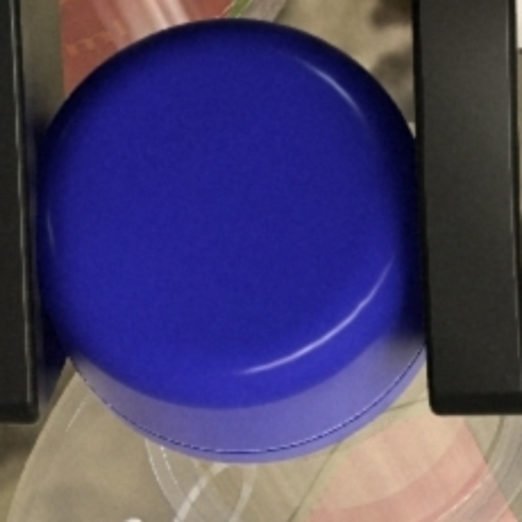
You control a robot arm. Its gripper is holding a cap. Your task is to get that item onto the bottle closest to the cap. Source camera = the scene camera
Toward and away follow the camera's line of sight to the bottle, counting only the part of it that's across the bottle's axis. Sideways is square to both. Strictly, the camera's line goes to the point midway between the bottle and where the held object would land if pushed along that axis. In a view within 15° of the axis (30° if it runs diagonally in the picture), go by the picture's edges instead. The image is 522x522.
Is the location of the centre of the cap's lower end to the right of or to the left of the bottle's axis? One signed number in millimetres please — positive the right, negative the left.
-1.4
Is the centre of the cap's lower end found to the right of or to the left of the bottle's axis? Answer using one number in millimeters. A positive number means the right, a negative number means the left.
-1.4
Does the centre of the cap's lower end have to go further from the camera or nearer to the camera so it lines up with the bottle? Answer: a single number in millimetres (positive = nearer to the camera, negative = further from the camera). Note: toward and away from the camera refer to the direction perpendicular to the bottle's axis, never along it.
2.6
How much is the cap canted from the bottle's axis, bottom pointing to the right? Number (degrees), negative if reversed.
-1.4
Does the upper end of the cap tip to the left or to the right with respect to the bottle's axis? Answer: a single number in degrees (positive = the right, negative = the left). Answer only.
1.4
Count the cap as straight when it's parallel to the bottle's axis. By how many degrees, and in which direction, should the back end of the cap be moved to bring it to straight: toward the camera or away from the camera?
8.3°, away from the camera
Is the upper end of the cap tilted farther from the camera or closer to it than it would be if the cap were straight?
closer
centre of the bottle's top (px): (292, 300)
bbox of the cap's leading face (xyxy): [51, 73, 452, 464]
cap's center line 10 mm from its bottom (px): (235, 235)
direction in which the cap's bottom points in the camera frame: [0.20, 0.22, 0.95]
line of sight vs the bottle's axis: 23.1°
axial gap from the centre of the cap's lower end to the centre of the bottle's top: 3.1 mm
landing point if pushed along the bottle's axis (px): (259, 282)
